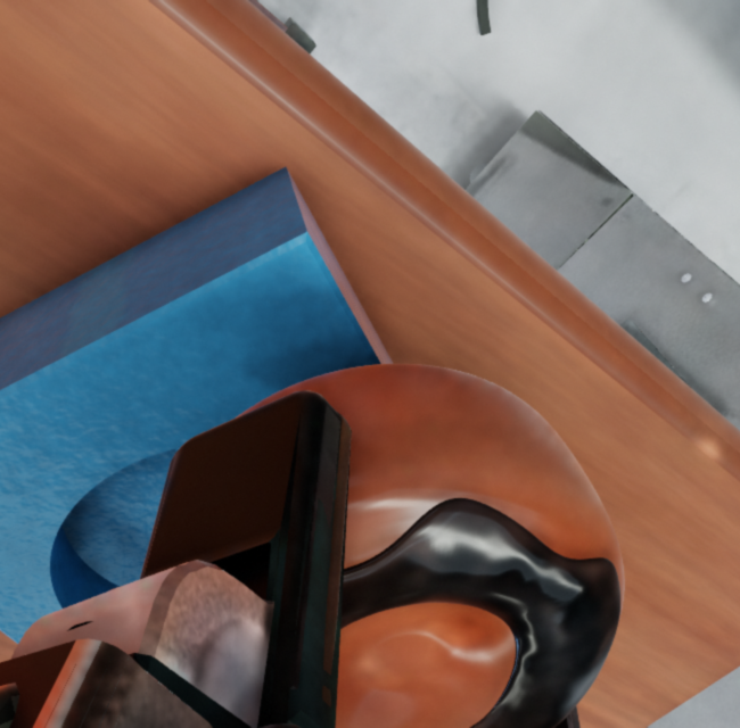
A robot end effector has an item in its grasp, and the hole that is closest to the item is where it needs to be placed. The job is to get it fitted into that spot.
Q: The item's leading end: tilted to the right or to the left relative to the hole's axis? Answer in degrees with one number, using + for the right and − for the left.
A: 1.2
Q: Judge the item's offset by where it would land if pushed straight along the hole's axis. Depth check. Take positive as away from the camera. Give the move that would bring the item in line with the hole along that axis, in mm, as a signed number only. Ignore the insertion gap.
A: +30.8
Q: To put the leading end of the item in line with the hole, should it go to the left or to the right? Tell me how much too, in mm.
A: left, 25.2 mm
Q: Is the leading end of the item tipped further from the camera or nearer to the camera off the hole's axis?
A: further
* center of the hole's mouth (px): (220, 566)
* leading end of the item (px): (370, 525)
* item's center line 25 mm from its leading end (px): (408, 673)
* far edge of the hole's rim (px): (243, 662)
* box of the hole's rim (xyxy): [50, 442, 377, 665]
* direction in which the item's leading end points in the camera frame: [-0.14, -0.55, 0.82]
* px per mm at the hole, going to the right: 5.4
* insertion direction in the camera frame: [-0.16, -0.57, 0.80]
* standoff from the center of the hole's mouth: 24.4 mm
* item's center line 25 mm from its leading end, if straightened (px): (413, 676)
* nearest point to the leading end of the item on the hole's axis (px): (229, 680)
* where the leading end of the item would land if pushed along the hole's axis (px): (340, 419)
